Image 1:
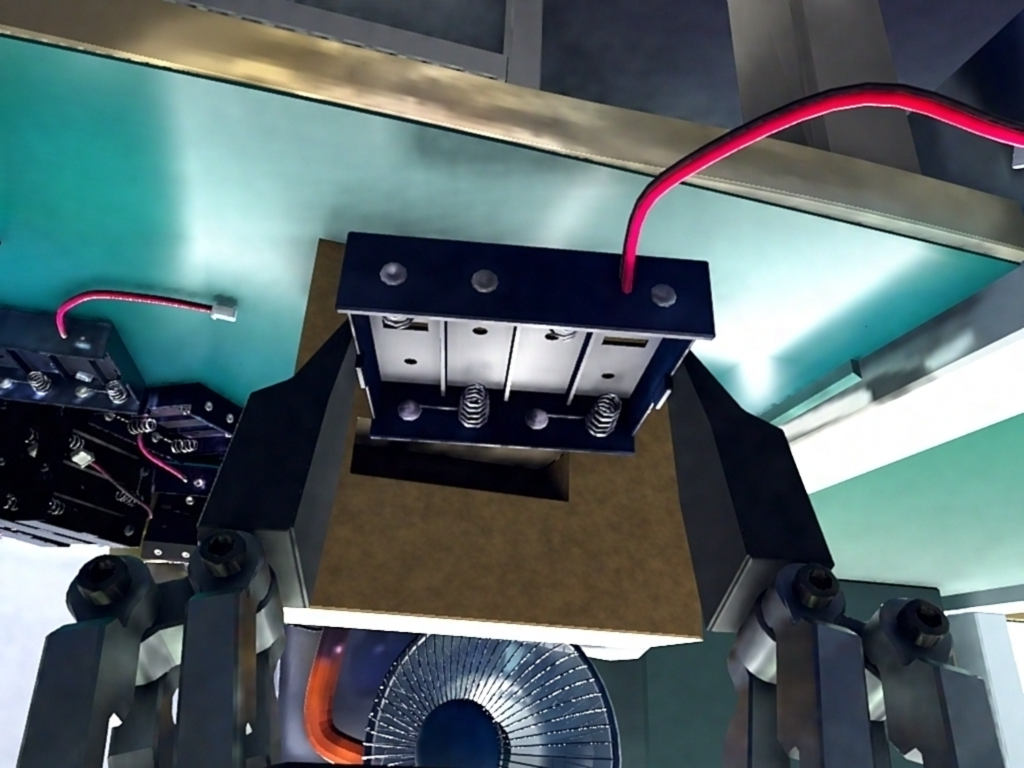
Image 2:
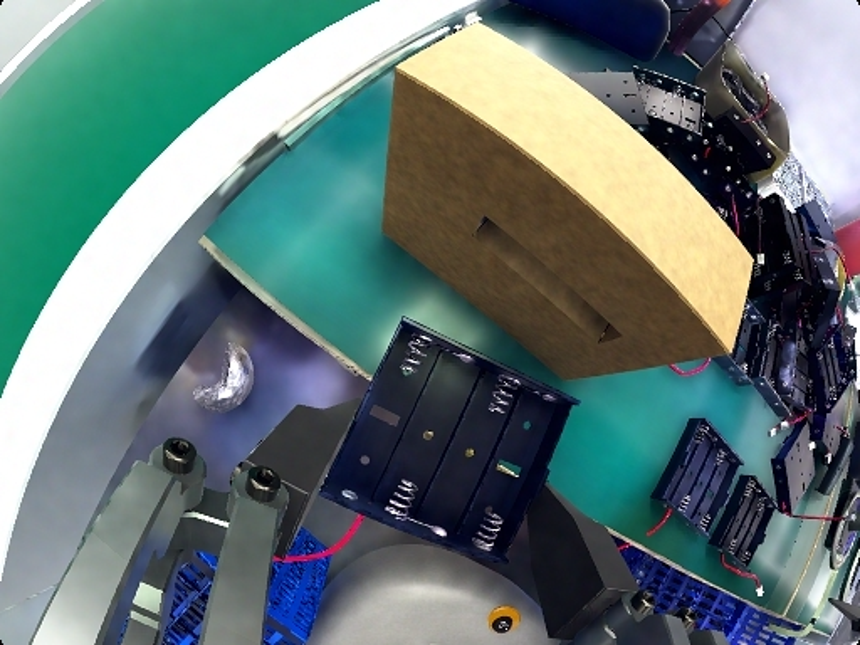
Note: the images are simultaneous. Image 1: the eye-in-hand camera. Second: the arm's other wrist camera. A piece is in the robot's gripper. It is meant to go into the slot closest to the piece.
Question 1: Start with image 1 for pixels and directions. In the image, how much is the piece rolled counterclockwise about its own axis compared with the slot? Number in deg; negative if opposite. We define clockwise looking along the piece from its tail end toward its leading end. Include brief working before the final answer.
Across its leading end, its midline runs from (374, 409) to (632, 427)
Matched to the slot, that would run from (373, 409) to (632, 426)
So it's rolled about 0°
So: 0
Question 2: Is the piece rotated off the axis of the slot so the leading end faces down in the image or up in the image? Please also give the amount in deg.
Down, 2 deg
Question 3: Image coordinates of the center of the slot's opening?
(466, 460)
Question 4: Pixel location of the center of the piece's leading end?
(504, 418)
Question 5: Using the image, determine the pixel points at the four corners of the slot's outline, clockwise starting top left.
(357, 416), (569, 449), (569, 502), (349, 473)
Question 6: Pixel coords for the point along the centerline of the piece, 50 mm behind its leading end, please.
(524, 309)
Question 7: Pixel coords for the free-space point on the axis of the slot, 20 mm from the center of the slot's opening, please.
(486, 438)
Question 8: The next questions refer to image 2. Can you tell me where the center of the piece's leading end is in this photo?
(491, 361)
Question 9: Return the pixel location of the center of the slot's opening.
(547, 283)
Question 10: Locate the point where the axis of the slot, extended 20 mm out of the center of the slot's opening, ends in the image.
(517, 326)
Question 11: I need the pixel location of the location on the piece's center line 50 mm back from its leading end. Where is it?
(425, 505)
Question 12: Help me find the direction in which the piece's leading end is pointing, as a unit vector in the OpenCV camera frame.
[0.42, -0.88, 0.22]
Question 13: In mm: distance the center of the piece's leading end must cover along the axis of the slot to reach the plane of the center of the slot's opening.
34.7 mm
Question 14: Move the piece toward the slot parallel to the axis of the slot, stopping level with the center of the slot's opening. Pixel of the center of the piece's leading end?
(546, 283)
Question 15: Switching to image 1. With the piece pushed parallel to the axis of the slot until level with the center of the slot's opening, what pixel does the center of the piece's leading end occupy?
(467, 459)
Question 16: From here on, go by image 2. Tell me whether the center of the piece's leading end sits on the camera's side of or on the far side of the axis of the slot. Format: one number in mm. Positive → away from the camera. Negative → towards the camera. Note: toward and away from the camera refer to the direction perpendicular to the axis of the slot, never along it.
0.4
